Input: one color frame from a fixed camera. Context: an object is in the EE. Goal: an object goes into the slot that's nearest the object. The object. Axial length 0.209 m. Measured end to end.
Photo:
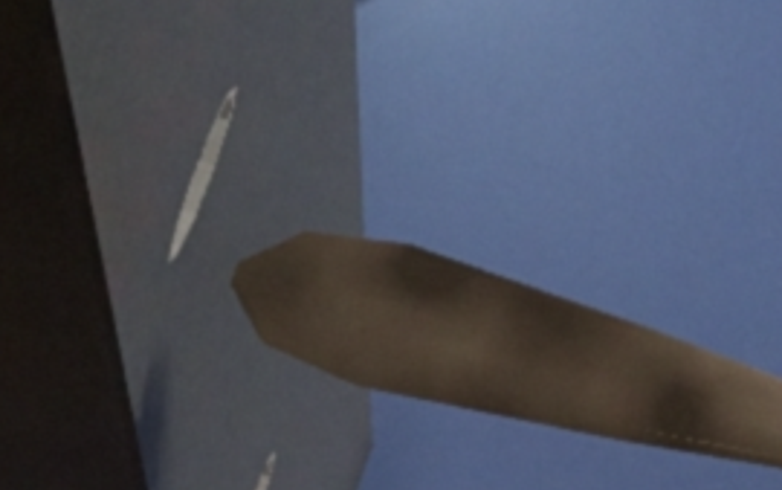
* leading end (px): (234, 273)
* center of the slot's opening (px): (203, 173)
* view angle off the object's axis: 78.1°
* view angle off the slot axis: 77.7°
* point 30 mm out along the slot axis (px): (694, 302)
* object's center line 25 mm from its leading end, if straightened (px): (657, 387)
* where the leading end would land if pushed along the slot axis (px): (159, 252)

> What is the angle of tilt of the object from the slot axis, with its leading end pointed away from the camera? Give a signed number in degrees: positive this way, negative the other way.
0.5

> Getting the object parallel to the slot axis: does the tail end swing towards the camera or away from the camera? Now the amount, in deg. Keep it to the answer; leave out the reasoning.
away, 0.5°

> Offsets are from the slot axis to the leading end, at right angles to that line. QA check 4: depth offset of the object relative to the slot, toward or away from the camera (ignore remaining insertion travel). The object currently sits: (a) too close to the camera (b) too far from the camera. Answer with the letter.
a

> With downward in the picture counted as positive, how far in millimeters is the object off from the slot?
+5 mm

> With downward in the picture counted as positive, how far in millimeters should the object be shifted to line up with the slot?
-5 mm
